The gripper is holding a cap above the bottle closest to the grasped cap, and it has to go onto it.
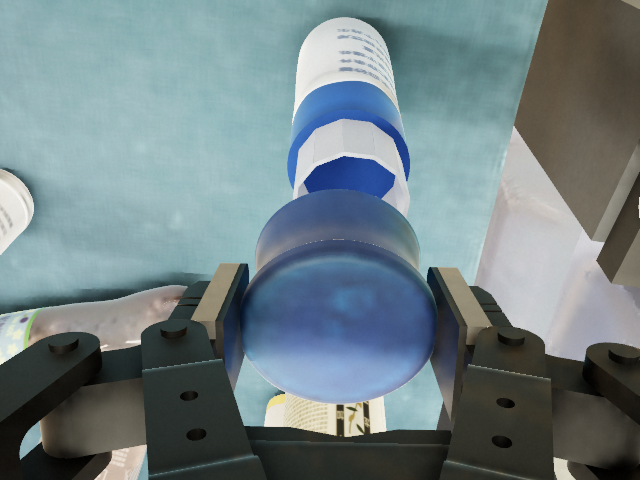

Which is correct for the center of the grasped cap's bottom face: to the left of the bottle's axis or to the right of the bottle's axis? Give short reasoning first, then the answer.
Leading end at [337, 261], bottle at [350, 206]
Gap along the axis ≈ 34.1 mm
Pushed straight on, it lands at [337, 203]
Its miss has a component of 13.0 px left
Scale that way ≈ 3.01 px/mm
Offset = 13.0 / 3.01 = 4.3 mm
=> left

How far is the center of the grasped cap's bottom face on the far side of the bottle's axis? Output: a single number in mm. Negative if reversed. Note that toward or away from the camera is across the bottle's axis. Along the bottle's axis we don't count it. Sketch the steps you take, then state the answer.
Leading end at [337, 261], bottle at [350, 206]
Gap along the axis ≈ 34.1 mm
Pushed straight on, it lands at [337, 203]
Its miss has a component of 3.9 px to the near side
Scale that way ≈ 2.63 px/mm
Offset = 3.9 / 2.63 = 1.5 mm
=> -1.5
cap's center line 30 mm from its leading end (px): [337, 331]
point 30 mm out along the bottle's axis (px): [352, 257]
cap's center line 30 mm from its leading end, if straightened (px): [338, 332]
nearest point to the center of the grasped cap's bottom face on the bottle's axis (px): [352, 265]
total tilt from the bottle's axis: 1°
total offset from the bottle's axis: 4.6 mm
